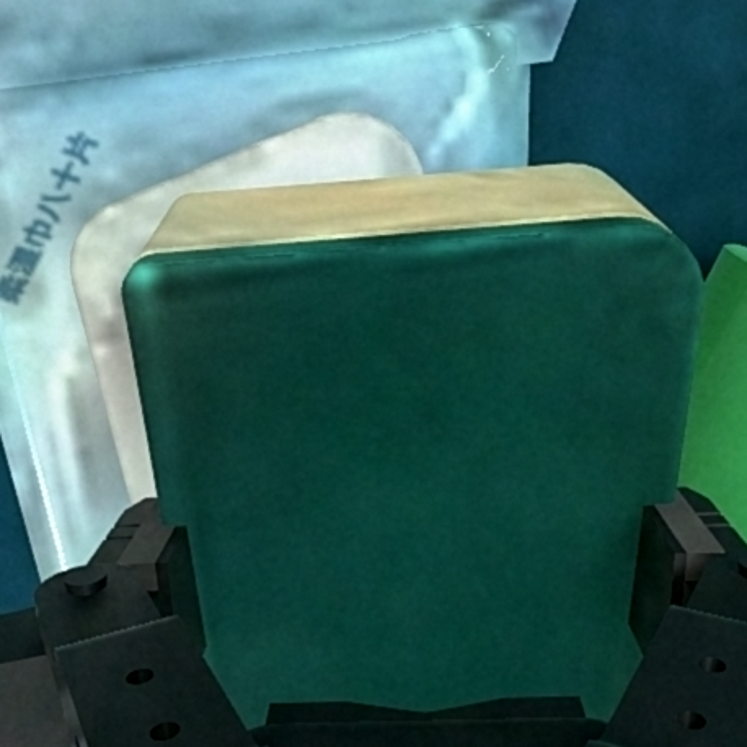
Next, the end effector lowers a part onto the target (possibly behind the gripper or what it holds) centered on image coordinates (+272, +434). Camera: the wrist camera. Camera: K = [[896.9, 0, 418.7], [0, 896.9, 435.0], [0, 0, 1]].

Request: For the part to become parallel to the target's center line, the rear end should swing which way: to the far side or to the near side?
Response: near side
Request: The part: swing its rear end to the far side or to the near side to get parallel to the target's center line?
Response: near side
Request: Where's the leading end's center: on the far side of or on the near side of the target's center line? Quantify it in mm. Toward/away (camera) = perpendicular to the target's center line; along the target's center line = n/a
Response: near side, 3.6 mm
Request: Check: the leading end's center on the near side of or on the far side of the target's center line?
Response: near side
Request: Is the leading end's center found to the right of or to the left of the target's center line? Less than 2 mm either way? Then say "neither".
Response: right
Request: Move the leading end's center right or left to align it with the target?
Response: left
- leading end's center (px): (407, 462)
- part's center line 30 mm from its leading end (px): (419, 559)
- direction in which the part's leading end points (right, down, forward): [-0.07, -0.48, 0.87]
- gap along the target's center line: 18.5 mm
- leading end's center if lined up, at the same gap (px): (265, 477)
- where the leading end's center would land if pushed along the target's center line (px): (401, 421)
